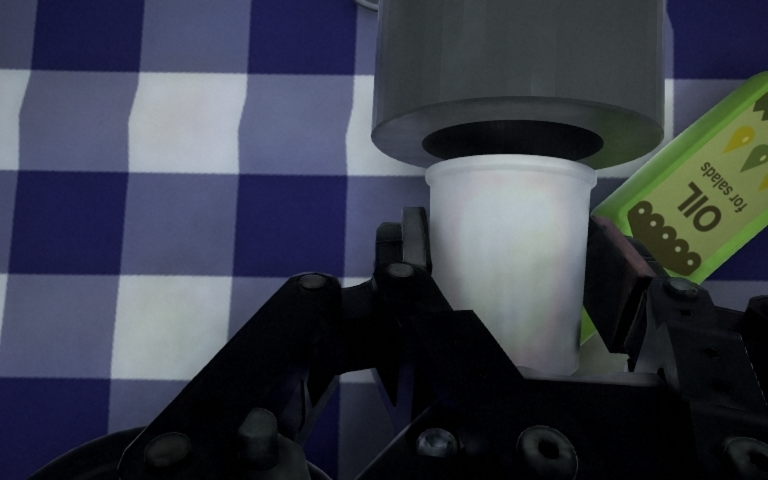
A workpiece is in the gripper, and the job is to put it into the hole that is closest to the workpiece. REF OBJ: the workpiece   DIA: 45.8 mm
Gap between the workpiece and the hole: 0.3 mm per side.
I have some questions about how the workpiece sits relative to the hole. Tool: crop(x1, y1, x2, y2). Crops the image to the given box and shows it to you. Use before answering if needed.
crop(350, 60, 680, 390)
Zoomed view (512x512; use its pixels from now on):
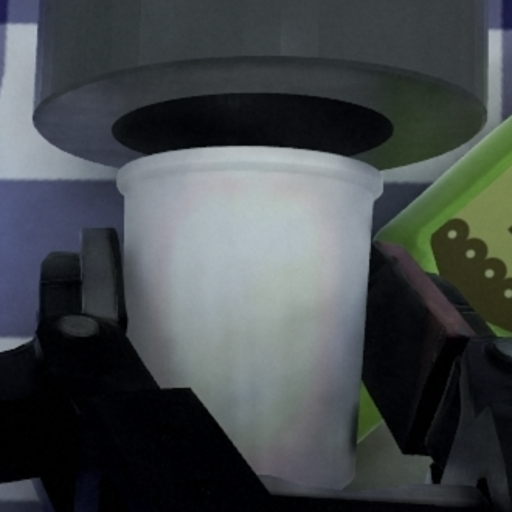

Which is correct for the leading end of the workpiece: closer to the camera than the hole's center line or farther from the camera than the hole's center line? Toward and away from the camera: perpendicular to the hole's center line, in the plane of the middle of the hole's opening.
Farther

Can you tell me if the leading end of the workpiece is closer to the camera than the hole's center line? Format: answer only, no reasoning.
No

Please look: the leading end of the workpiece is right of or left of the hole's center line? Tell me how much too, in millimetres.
0.0 mm

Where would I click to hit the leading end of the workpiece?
[246, 178]

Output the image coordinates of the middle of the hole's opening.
[247, 135]

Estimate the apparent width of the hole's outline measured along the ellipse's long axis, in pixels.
283 px

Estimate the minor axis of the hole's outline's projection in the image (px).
74 px

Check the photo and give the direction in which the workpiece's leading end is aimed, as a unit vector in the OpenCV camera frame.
[0.06, -0.99, 0.11]

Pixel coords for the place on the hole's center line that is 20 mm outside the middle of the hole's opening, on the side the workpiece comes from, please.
[244, 251]

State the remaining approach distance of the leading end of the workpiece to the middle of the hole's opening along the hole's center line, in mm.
5.8 mm

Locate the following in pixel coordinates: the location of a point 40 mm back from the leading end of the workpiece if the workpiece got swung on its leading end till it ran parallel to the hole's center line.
[238, 405]

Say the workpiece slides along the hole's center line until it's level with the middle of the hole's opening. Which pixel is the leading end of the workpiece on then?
[247, 146]

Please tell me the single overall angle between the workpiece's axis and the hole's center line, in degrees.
1 degree
